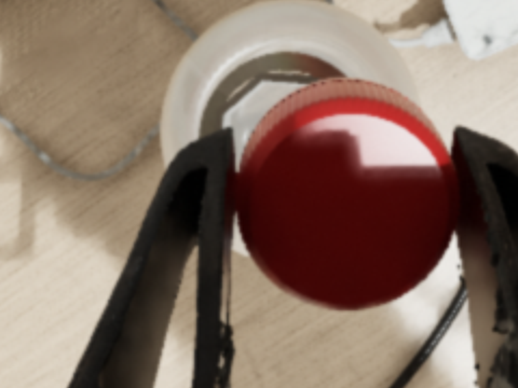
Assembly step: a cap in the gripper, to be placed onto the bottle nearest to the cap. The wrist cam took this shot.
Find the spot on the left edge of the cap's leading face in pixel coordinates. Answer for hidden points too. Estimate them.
x=239, y=181

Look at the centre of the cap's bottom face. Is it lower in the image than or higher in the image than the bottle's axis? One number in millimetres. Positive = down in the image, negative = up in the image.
+4.4

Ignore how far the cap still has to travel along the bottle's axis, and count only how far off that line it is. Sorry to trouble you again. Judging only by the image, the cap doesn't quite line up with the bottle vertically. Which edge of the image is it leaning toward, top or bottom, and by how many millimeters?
Bottom, 4.4 mm

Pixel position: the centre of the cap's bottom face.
x=342, y=181

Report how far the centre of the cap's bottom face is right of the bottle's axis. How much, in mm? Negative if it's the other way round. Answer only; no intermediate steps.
+9.6

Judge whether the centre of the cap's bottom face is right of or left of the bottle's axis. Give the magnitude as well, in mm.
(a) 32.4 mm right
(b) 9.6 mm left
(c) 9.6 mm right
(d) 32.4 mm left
c

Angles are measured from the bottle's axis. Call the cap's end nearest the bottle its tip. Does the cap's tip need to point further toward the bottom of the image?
Yes

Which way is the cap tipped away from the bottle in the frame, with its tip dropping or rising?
rising

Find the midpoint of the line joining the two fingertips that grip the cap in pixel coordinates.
x=343, y=160

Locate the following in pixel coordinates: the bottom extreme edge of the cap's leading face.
x=339, y=277

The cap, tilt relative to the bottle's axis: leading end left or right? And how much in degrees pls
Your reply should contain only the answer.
left, 1°

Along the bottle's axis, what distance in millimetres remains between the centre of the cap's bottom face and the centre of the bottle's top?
Hard to tell from nearly end-on: about 17 to 32 mm. A side view would settle it.

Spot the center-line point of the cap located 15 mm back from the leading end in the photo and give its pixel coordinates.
x=347, y=209

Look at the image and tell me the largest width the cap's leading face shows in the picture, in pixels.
207 px

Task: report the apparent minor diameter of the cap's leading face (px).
198 px

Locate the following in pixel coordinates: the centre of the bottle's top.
x=282, y=145

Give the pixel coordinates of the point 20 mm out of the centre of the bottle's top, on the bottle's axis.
x=278, y=151

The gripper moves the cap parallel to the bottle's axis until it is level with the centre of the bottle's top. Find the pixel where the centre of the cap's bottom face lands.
x=338, y=171

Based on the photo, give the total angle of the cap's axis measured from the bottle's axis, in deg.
9°
